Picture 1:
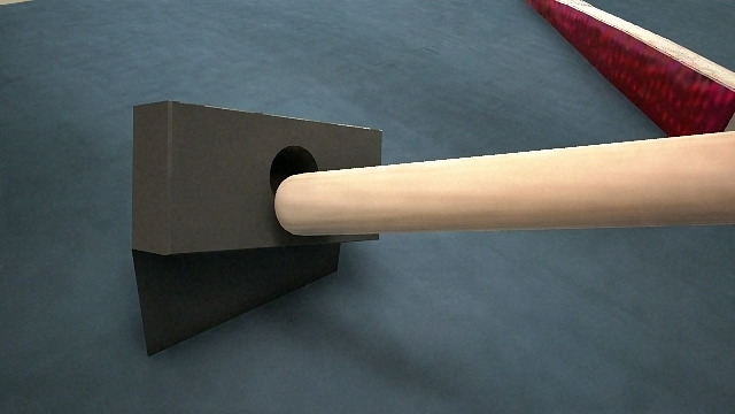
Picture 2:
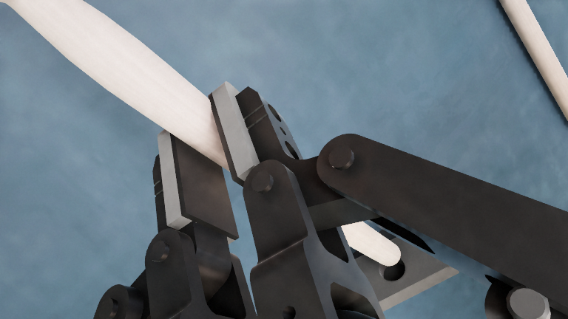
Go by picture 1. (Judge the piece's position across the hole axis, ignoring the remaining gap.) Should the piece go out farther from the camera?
Yes

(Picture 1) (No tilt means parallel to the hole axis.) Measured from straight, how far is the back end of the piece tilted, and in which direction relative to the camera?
9°, away from the camera

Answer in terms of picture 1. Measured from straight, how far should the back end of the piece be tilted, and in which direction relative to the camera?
9°, toward the camera

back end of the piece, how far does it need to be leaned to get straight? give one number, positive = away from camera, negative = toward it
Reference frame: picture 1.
-9°

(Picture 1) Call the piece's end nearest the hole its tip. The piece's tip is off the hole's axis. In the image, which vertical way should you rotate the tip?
Up

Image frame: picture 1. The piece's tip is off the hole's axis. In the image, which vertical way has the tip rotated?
Down

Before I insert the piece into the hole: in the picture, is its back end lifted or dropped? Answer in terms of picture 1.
Lifted

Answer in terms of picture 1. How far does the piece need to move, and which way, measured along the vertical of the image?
6.9 mm toward the top
